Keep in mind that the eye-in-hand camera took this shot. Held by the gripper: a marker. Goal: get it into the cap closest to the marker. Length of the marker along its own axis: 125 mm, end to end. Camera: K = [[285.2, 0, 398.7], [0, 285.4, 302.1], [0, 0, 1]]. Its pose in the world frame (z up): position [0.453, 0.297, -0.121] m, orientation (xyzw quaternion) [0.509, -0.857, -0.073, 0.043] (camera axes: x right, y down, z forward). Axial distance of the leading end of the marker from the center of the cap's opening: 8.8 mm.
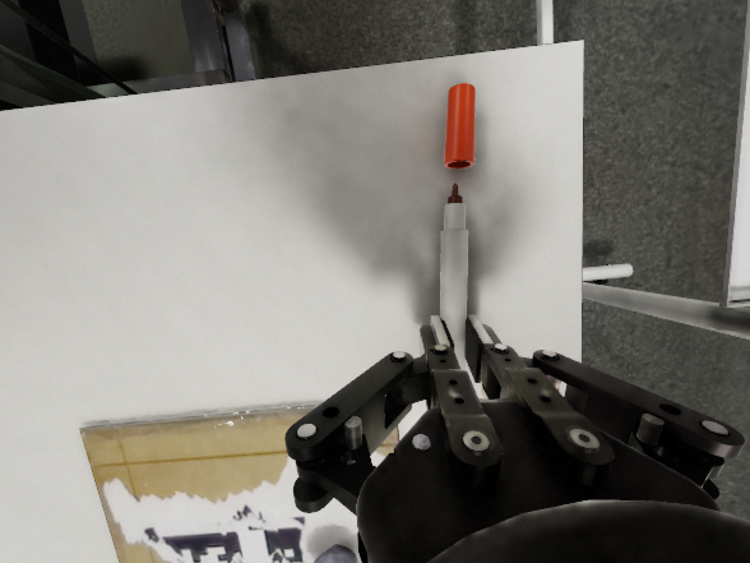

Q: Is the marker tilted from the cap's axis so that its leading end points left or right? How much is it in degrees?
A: 1° left

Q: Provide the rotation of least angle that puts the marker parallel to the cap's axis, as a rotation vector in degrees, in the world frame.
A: [-1, -3, -1]

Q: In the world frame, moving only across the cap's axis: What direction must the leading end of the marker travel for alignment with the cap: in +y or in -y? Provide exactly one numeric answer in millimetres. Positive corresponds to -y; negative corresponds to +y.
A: 1.4

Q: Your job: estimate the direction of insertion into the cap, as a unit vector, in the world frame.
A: [0.88, -0.48, 0.00]

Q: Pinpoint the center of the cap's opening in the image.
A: [458, 164]

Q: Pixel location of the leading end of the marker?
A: [455, 182]

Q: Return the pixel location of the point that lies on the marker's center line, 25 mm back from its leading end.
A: [454, 228]

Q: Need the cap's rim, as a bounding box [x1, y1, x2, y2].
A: [447, 161, 470, 168]

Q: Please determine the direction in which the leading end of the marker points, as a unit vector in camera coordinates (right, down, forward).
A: [-0.01, -0.99, -0.12]

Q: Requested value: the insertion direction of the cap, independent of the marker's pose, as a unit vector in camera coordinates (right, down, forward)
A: [0.00, -0.99, -0.17]

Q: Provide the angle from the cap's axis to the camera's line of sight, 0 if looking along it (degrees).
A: 74

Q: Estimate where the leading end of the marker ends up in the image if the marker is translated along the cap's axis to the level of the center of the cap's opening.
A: [455, 165]
